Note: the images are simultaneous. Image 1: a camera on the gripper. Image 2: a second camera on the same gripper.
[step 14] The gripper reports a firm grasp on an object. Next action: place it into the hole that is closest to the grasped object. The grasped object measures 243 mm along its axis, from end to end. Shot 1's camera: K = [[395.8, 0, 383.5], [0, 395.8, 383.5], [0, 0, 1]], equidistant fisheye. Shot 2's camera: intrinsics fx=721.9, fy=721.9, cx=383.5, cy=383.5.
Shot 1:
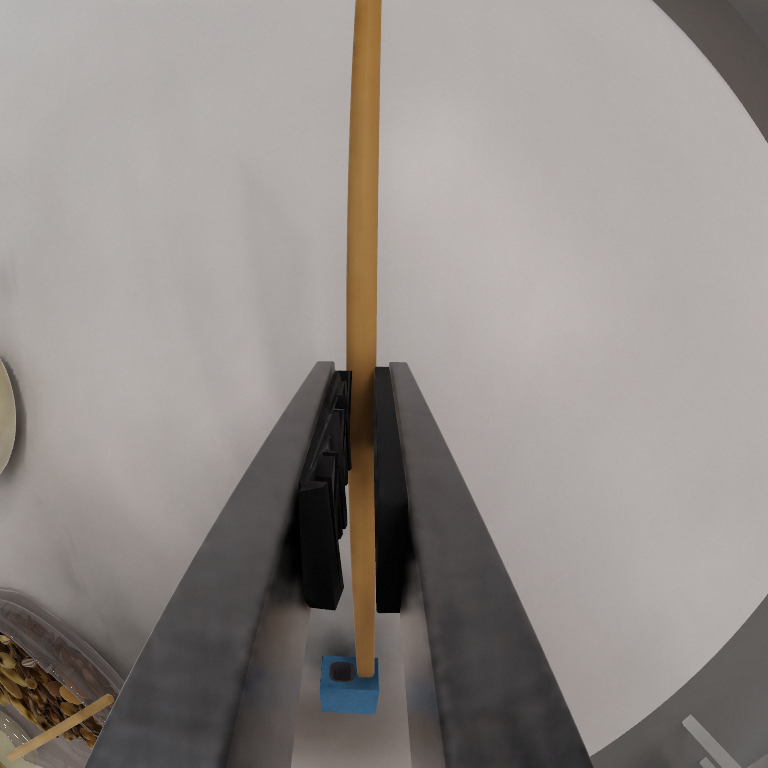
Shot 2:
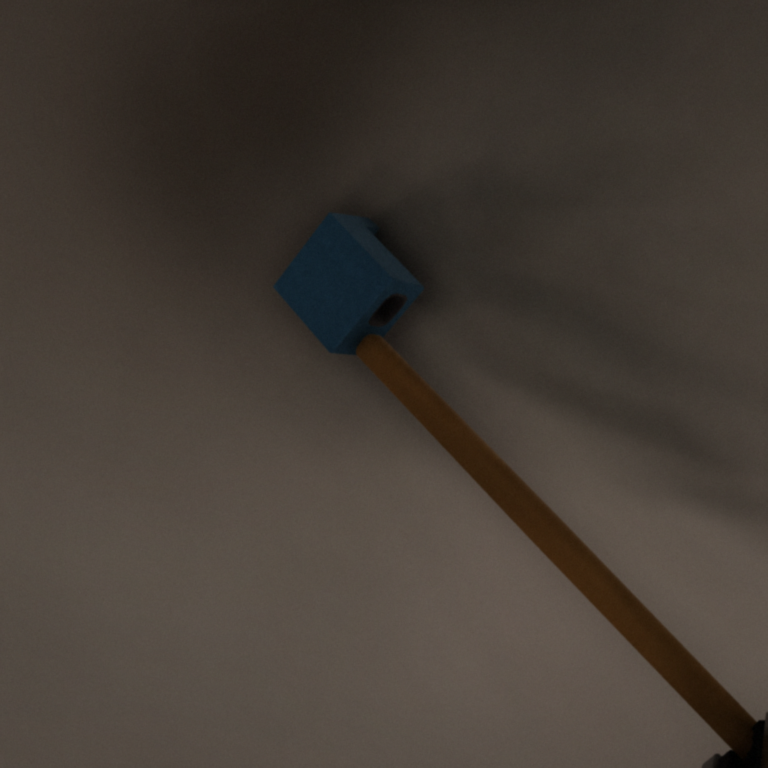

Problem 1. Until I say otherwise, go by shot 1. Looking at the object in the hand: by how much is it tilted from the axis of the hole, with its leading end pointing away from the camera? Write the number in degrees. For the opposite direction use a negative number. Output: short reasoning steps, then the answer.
If it were straight, the object would be seen about 31° from end-on
It's seen about 27° from end-on
Its tail end leans 31 - 27 = 4° toward the camera, so its leading end points away from the camera
Answer: 4
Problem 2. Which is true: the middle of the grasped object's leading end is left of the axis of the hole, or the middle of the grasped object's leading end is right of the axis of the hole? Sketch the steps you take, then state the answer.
Leading end at (365, 671), hole at (341, 671)
Gap along the axis ≈ 1.3 mm
Pushed straight in, it lands at (365, 672)
Its miss has a component of 23.8 px right
Scale that way ≈ 2.45 px/mm
Offset = 23.8 / 2.45 = 9.7 mm
Answer: Right
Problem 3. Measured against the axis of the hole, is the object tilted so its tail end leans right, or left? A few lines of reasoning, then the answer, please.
Leading end at (365, 671)
50 mm back along its center line: (363, 604)
If it were straight, that would be at (373, 595)
The difference has a component of 9.3 px left
At about 3.1 px/mm, that's 9.3 / 3.1 = 3.0 mm
Its tail end leans asin(3.0 / 50) = 3° that way, so its leading end points right
Answer: Left
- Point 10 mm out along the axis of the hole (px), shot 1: (342, 659)
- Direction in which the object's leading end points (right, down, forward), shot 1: [-0.02, 0.93, 0.37]
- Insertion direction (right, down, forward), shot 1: [-0.08, 0.95, 0.29]
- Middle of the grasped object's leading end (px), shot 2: (366, 343)
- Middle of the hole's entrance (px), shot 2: (388, 310)
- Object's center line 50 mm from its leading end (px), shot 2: (508, 490)
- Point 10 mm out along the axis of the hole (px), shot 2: (414, 338)
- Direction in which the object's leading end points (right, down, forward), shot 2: [-0.62, -0.66, 0.43]
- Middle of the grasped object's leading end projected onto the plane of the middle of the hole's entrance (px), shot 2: (363, 339)
